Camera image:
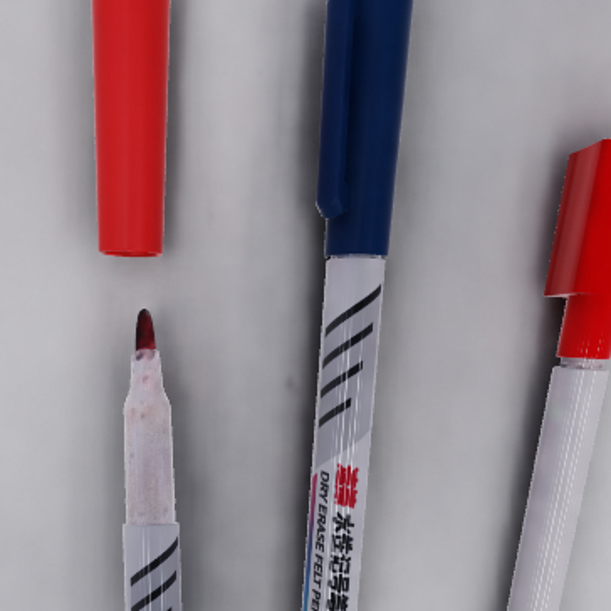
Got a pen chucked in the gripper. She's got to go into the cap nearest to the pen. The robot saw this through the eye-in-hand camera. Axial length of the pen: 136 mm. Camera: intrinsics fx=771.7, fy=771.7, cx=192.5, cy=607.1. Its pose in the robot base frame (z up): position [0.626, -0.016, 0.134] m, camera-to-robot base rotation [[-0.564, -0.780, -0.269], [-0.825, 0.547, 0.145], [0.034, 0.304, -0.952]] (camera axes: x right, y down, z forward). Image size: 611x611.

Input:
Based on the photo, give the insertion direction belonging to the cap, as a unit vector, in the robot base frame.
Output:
[0.81, -0.59, 0.03]
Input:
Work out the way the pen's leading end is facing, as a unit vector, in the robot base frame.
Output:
[0.83, -0.54, -0.14]
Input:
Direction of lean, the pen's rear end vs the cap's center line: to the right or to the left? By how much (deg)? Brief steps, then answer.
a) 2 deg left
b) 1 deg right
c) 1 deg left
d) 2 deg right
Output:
Leading end at [144, 309]
50 mm back along its center line: [153, 599]
If it were straight, that would be at [142, 588]
The difference has a component of 10.4 px to the right
At about 5.38 px/mm, that's 10.4 / 5.38 = 1.9 mm
Its rear end leans asin(1.9 / 50) = 2° that way, so its leading end points to the left
Answer: d
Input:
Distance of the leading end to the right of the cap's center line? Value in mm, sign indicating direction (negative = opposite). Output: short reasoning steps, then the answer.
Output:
Leading end at [144, 309], cap at [130, 254]
Gap along the axis ≈ 8.7 mm
Pushed straight in, it lands at [144, 253]
Its miss has a component of 14.0 px to the right
Scale that way ≈ 5.99 px/mm
Offset = 14.0 / 5.99 = 2.3 mm
Answer: 2.3
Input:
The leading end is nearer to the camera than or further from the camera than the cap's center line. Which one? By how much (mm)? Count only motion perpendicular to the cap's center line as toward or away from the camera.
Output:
Can't tell exactly from this view: probably between 5.0 mm nearer and 8.0 mm further. I'd look again from closer, or from another side.
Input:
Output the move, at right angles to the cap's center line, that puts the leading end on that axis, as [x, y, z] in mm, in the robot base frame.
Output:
[1.5, 1.9, -2.0]
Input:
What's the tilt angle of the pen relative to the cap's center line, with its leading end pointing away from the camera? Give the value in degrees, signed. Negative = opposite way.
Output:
10
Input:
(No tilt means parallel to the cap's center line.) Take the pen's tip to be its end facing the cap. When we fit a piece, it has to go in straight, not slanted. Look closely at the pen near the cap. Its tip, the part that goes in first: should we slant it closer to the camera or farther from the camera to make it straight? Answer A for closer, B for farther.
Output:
A
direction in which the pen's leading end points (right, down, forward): [-0.02, -0.99, -0.17]
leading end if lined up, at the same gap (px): [130, 309]
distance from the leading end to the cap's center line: 3.1 mm
